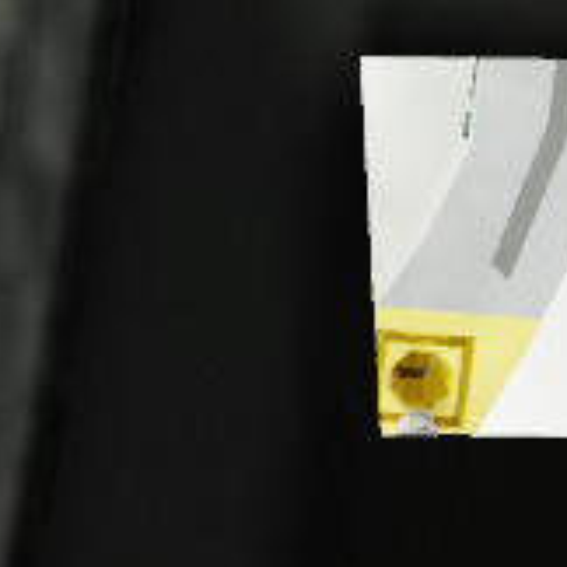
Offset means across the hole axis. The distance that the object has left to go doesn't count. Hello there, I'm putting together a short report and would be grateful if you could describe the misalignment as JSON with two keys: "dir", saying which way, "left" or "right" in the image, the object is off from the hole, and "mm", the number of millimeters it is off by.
{"dir": "left", "mm": 3}

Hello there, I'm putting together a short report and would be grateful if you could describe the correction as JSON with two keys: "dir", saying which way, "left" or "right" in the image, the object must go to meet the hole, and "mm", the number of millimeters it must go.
{"dir": "right", "mm": 3}

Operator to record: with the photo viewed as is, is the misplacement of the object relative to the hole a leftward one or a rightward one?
Leftward

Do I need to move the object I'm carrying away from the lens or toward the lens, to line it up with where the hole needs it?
I need to move it toward the lens.
